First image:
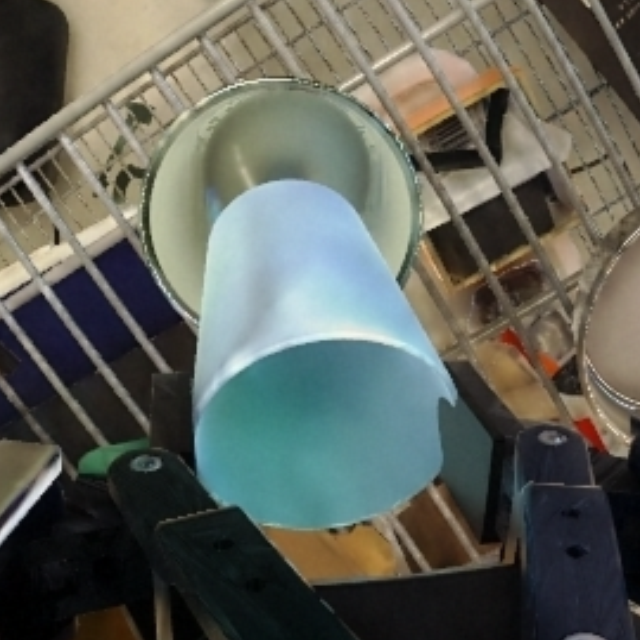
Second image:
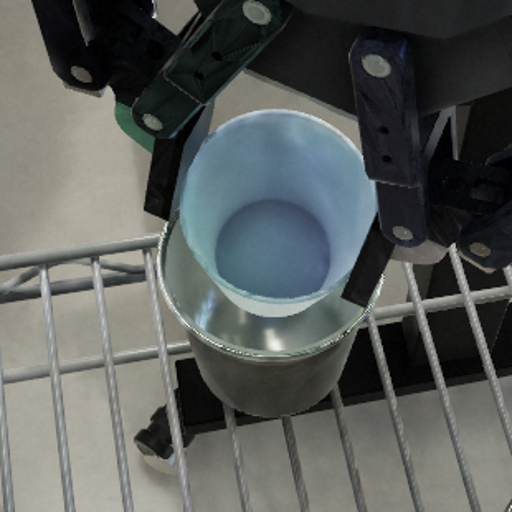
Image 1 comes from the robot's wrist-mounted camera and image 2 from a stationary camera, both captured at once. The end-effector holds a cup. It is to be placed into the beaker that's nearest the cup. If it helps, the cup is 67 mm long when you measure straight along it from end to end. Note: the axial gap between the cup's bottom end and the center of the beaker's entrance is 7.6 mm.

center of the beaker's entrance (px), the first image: (279, 222)
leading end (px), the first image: (286, 247)
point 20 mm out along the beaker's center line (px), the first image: (276, 244)
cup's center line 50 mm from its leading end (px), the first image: (315, 379)
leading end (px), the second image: (273, 256)
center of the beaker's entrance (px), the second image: (272, 255)
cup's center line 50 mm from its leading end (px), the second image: (279, 215)
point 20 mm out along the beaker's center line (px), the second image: (272, 222)
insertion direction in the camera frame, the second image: [-0.10, 0.50, 0.86]
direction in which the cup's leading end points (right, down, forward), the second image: [-0.14, 0.21, 0.97]
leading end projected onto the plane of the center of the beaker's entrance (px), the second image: (273, 268)
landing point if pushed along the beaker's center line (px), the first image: (287, 238)
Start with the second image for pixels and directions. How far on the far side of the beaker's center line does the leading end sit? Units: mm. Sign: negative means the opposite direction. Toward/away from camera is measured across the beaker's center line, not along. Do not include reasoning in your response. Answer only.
-4.9
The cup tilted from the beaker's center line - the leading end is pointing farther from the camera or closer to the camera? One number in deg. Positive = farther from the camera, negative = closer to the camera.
18.0
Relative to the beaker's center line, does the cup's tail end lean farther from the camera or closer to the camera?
closer
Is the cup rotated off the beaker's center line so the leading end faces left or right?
left
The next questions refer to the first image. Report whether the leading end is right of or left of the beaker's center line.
right
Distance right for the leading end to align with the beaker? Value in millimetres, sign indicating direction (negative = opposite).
-2.5
